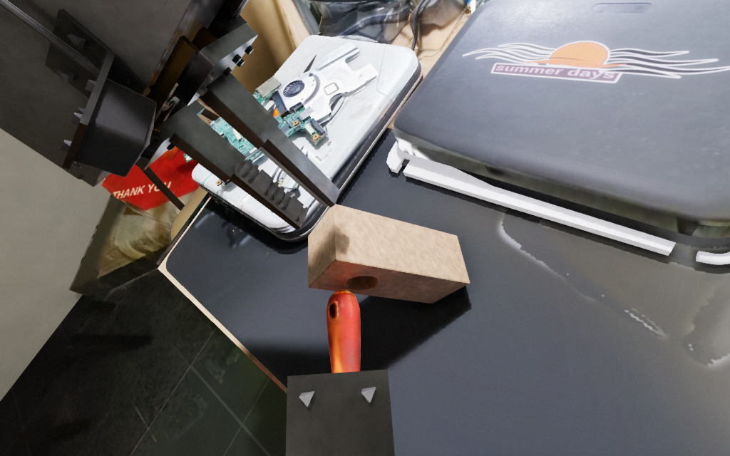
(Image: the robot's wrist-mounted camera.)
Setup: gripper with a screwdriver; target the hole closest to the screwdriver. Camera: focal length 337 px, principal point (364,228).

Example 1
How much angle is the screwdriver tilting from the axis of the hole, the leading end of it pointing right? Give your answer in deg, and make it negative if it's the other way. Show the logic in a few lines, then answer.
Leading end at (342,291)
30 mm back along its center line: (344,340)
If it were straight, that would be at (344,339)
The difference has a component of 0.4 px left
At about 1.71 px/mm, that's 0.4 / 1.71 = 0.2 mm
Its rear end leans asin(0.2 / 30) = 0° that way
Answer: 0
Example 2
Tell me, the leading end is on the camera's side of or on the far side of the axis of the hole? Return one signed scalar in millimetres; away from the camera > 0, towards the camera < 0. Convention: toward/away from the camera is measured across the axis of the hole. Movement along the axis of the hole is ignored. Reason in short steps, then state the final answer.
Leading end at (342,291), hole at (362,283)
Gap along the axis ≈ 5.0 mm
Pushed straight in, it lands at (341,283)
Its miss has a component of 1.2 px towards the camera
Scale that way ≈ 0.63 px/mm
Offset = 1.2 / 0.63 = 1.9 mm
Answer: -1.9
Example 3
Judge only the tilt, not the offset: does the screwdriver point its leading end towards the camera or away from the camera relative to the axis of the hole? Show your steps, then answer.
If it were straight, the screwdriver would be seen about 68° from end-on
It's seen about 74° from end-on
Its rear end leans 74 - 68 = 6° away from the camera, so its leading end points towards the camera
Answer: towards
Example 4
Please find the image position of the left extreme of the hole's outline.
(344,284)
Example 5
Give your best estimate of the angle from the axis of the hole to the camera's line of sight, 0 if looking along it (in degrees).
67
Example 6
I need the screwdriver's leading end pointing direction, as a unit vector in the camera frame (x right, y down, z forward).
[-0.08, -0.89, 0.44]
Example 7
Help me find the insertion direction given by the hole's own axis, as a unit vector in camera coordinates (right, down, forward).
[-0.09, -0.84, 0.54]
